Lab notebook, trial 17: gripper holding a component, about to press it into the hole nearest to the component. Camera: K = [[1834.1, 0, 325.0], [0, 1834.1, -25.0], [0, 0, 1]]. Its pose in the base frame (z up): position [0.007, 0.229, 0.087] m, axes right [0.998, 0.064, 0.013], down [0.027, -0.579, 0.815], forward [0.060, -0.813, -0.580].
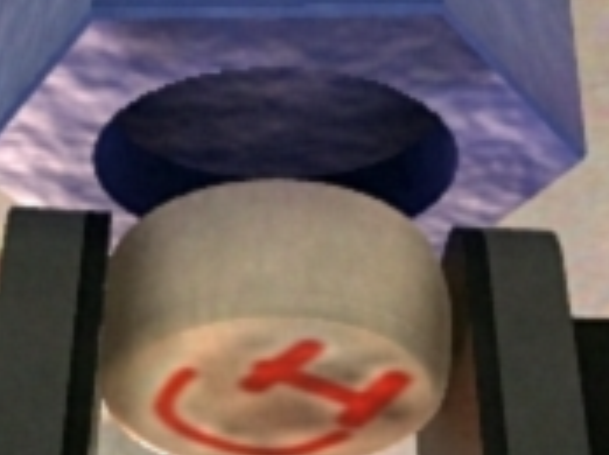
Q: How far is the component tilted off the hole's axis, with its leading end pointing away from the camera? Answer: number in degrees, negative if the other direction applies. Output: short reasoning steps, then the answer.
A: If it were straight, the component would be seen about 64° from end-on
It's seen about 57° from end-on
Its tail end leans 64 - 57 = 7° toward the camera, so its leading end points away from the camera
Final answer: 7
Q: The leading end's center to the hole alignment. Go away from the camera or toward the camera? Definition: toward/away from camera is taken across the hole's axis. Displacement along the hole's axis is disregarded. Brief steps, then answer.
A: Leading end at [273, 269], hole at [276, 165]
Gap along the axis ≈ 5.7 mm
Pushed straight in, it lands at [273, 196]
Its miss has a component of 31.0 px away from the camera
Scale that way ≈ 6.89 px/mm
Offset = 31.0 / 6.89 = 4.5 mm
Final answer: toward
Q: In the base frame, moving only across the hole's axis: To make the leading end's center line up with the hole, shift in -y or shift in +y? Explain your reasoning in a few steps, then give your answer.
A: Move right ≈ 0.2 mm, along [1.00, 0.04, 0.00]
Move away from the camera ≈ -4.5 mm, along [0.04, -1.00, 0.00]
y: 0.2 × 0.04 + -4.5 × -1.0 = 4.5 mm
Final answer: +y
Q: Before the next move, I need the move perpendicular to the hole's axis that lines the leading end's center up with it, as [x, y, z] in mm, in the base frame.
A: [0.0, 4.5, 0.0]
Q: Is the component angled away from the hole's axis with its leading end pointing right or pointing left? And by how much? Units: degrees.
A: left, 1 degree
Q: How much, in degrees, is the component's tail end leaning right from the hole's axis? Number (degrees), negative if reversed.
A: 1
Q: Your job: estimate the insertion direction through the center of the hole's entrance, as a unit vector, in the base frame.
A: [0.00, 0.00, -1.00]
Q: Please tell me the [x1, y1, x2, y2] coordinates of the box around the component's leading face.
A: [106, 171, 440, 354]
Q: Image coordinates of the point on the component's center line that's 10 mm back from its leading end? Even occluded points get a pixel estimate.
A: [274, 397]
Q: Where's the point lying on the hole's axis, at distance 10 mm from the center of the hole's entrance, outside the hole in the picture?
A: [275, 297]
